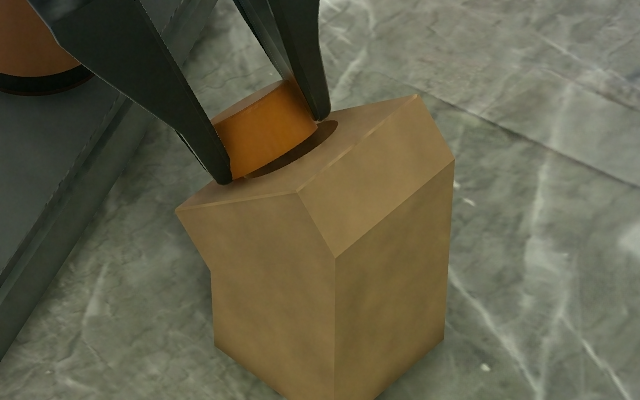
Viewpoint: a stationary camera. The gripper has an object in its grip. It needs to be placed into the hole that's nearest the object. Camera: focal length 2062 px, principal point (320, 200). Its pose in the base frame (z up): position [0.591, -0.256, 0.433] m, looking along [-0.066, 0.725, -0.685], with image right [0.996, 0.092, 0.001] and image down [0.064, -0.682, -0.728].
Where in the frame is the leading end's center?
(272, 153)
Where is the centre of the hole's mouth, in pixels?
(290, 149)
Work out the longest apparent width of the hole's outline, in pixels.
109
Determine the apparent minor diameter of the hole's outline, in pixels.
24
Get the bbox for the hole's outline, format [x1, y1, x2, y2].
[243, 120, 337, 178]
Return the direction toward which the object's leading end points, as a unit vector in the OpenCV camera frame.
[0.50, 0.85, 0.16]
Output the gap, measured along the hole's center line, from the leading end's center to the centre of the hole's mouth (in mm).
2
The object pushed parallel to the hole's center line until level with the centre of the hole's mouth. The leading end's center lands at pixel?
(275, 158)
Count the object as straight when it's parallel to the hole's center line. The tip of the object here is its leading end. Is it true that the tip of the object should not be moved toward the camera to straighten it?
Yes
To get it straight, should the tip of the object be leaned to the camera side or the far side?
Lean it 5° to the far side.
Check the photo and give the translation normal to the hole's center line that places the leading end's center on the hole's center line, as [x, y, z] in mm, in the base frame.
[3.9, 2.3, 1.6]
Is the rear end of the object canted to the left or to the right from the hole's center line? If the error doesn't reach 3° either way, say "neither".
neither
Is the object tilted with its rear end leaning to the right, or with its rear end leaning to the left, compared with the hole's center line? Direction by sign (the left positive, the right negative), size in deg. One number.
0
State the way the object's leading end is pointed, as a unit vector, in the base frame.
[0.54, -0.42, -0.73]
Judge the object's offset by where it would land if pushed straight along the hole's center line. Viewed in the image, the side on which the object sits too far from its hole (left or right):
Left
